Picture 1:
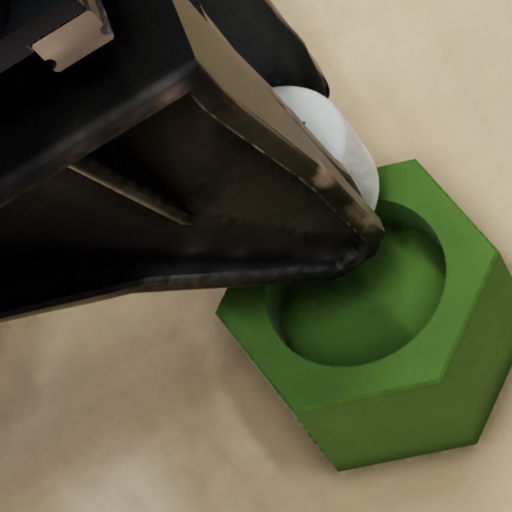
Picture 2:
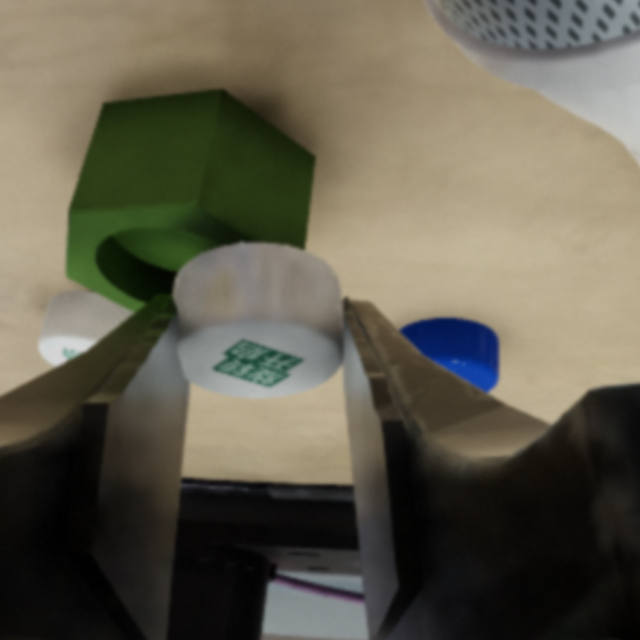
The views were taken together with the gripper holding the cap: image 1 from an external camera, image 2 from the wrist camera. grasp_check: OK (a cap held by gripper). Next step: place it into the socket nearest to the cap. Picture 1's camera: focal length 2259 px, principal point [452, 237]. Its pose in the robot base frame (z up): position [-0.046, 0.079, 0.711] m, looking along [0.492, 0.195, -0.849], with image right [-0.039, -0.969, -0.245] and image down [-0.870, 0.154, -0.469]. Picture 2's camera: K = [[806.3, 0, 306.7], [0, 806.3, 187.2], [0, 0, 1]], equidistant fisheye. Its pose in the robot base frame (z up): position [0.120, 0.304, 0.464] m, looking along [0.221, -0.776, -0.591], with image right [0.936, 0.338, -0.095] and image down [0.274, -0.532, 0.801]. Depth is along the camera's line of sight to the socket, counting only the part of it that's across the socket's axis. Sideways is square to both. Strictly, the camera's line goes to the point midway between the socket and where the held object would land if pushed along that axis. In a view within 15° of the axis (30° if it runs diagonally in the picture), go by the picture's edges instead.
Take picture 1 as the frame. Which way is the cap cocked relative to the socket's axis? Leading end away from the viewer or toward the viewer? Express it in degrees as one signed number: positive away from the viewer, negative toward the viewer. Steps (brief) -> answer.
Leading end at [297, 206]
10 mm back along its center line: [273, 173]
If it were straight, that would be at [279, 177]
The difference has a component of 6.6 px away from the viewer
At about 4.91 px/mm, that's 6.6 / 4.91 = 1.3 mm
Its back end leans asin(1.3 / 10) = 7° that way, so its leading end points toward the viewer
=> -7
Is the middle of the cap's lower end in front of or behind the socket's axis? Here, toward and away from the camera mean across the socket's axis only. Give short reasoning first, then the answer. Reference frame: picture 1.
Picture 1: leading end at [297, 206], socket at [354, 281]
Picture 2: leading end at [257, 289], socket at [175, 274]
Let g be the gap along the axis, d the offset away from picture 1's camera, and s the offset to the right in picture 1
s ≈ -1.4 mm
In picture 1 it looks 15.9 mm out along the axis: 0.53 g + 0.85 d = 15.9
In picture 2 it looks -0.3 mm out along the axis: 0.88 g - 0.17 d + 0.45 s = -0.3
Solving: g = 3.6 mm, d = 16.5 mm
=> behind
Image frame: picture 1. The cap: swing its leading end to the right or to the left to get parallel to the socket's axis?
left
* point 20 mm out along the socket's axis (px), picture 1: [319, 224]
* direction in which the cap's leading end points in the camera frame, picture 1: [0.34, 0.54, 0.77]
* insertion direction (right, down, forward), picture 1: [0.25, 0.47, 0.85]
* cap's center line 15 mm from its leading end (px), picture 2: [257, 363]
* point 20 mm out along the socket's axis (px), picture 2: [156, 370]
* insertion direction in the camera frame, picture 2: [0.10, -0.80, 0.59]
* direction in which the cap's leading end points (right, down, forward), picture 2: [-0.03, -0.77, 0.64]
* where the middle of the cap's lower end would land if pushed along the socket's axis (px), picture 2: [259, 272]
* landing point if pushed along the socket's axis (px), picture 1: [304, 216]
